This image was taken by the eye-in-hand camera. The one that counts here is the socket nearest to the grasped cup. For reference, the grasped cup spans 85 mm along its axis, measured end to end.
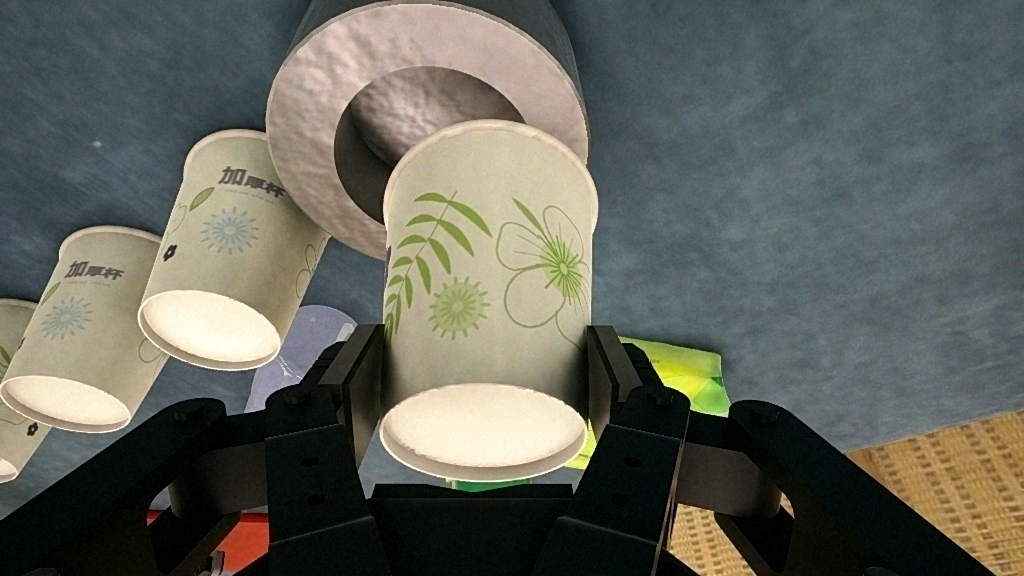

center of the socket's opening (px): [432, 163]
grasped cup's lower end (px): [487, 212]
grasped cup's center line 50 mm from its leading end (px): [484, 327]
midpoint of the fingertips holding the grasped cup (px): [485, 361]
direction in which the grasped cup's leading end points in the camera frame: [-0.01, -0.75, 0.66]
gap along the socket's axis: 25 mm
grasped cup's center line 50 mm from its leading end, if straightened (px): [488, 327]
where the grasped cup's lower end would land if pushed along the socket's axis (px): [487, 168]
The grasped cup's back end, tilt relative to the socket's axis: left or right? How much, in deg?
left, 1 degree
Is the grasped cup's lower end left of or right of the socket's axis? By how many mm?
right, 21 mm
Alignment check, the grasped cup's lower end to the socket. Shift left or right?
left
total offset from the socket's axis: 21 mm
